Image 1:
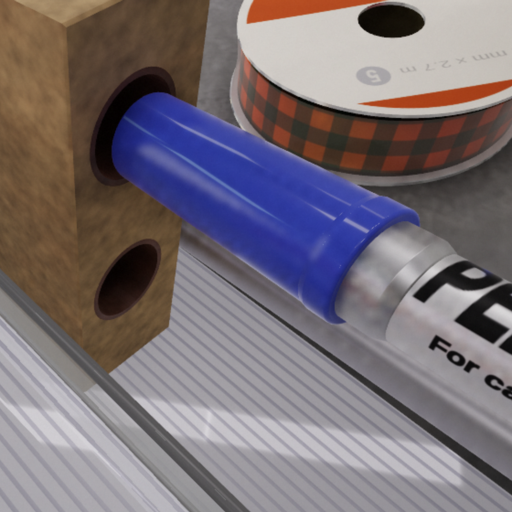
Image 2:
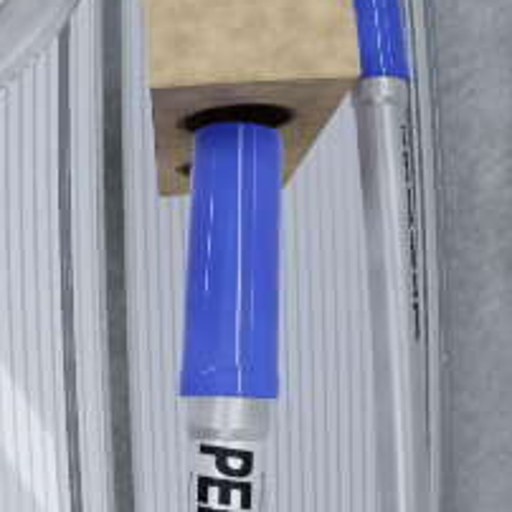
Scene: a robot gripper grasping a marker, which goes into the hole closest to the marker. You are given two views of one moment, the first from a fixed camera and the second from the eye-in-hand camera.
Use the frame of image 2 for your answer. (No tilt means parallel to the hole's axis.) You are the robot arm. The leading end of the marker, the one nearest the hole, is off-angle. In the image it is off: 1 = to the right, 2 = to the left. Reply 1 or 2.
1
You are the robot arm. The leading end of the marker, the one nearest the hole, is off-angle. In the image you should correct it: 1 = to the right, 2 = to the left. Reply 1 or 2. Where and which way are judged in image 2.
2
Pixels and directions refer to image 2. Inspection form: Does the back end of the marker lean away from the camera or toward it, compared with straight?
The back end leans 6° toward the camera.
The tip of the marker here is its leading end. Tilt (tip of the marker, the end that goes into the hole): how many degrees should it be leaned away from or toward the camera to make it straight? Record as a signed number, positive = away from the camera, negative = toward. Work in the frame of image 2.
-6°
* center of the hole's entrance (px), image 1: (134, 129)
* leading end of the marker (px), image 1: (145, 136)
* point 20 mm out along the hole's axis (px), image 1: (221, 179)
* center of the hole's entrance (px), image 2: (237, 120)
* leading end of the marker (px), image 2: (237, 136)
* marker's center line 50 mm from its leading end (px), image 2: (228, 416)
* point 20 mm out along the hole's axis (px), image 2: (247, 228)
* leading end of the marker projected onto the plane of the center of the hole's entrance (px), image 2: (236, 120)
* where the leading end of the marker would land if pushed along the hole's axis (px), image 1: (133, 129)
